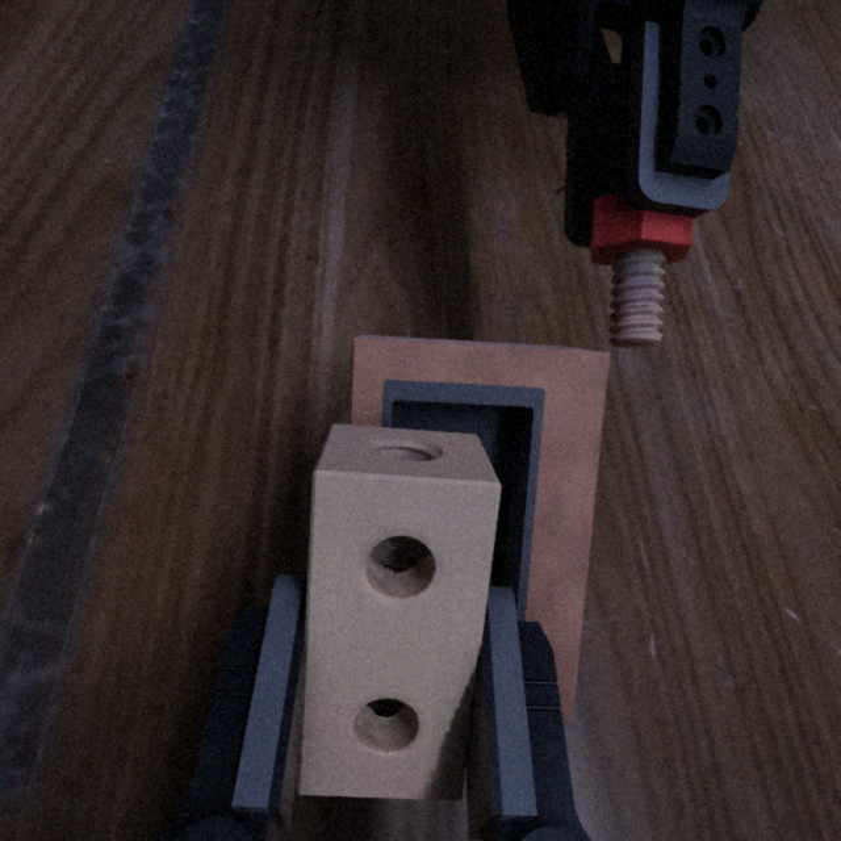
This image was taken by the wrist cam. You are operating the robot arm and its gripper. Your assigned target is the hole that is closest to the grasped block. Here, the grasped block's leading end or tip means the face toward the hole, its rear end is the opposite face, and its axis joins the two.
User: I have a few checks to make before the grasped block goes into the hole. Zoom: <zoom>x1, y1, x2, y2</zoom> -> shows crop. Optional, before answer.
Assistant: <zoom>160, 331, 670, 841</zoom>
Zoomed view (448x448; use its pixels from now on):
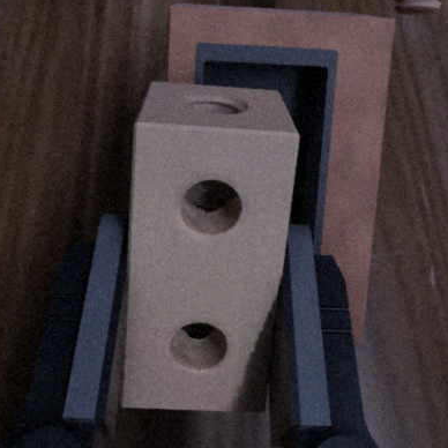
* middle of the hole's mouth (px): (258, 185)
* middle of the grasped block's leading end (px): (204, 207)
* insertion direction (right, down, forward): [-0.04, -0.15, 0.99]
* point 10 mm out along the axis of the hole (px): (262, 200)
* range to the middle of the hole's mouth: 14.3 cm
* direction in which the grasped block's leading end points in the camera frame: [-0.04, -0.25, 0.97]
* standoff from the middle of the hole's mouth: 6.0 mm
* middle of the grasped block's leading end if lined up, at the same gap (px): (260, 194)
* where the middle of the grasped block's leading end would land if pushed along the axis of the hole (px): (204, 198)
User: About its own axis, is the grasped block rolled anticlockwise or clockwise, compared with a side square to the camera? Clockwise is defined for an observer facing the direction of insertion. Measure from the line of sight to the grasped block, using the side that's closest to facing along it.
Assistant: clockwise
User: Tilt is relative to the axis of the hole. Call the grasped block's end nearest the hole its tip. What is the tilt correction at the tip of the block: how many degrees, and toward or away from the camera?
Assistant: 5° away from the camera
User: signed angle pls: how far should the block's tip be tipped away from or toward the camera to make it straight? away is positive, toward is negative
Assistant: +5°
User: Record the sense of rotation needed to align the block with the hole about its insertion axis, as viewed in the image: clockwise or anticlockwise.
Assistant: anticlockwise
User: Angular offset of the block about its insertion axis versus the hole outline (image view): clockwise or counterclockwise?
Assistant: clockwise
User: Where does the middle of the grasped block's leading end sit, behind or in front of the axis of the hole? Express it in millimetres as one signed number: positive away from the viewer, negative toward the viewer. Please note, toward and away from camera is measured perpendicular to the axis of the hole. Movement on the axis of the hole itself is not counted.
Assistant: 1.3
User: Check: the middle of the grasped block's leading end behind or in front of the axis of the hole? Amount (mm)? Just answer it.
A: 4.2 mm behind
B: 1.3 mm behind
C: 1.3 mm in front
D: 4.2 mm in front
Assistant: B
